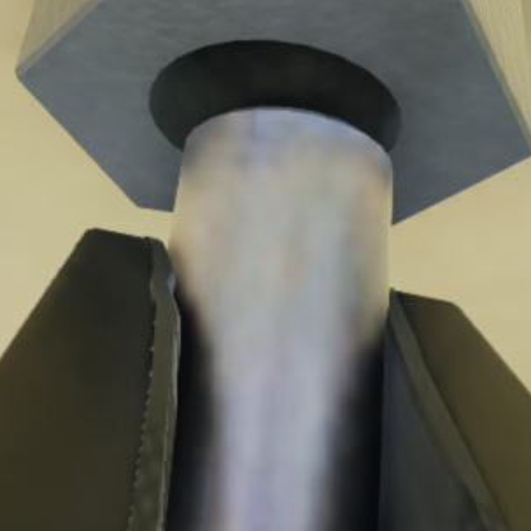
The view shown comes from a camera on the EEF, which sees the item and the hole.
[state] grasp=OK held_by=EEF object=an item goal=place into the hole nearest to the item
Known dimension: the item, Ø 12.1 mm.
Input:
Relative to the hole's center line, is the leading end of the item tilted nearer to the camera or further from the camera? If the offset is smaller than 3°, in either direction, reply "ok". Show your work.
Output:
Leading end at [288, 152]
10 mm back along its center line: [271, 328]
If it were straight, that would be at [275, 322]
The difference has a component of 6.3 px further from the camera
At about 8.14 px/mm, that's 6.3 / 8.14 = 0.8 mm
Its back end leans asin(0.8 / 10) = 5° that way, so its leading end points nearer to the camera
Final answer: Nearer

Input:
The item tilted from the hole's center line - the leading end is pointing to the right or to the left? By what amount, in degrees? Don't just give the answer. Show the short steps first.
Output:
Leading end at [288, 152]
10 mm back along its center line: [271, 328]
If it were straight, that would be at [275, 322]
The difference has a component of 4.1 px to the left
At about 19.31 px/mm, that's 4.1 / 19.31 = 0.2 mm
Its back end leans asin(0.2 / 10) = 1° that way, so its leading end points to the right
Final answer: Right, 1°

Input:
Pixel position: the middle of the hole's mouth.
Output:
[273, 117]

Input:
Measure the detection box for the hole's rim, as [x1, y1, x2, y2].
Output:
[148, 39, 402, 183]

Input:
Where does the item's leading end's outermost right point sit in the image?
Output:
[393, 165]

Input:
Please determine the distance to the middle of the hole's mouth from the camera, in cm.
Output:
6.7 cm

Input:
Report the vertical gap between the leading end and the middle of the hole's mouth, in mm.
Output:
2.3 mm

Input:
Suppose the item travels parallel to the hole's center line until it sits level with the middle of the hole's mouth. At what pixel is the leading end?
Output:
[290, 118]
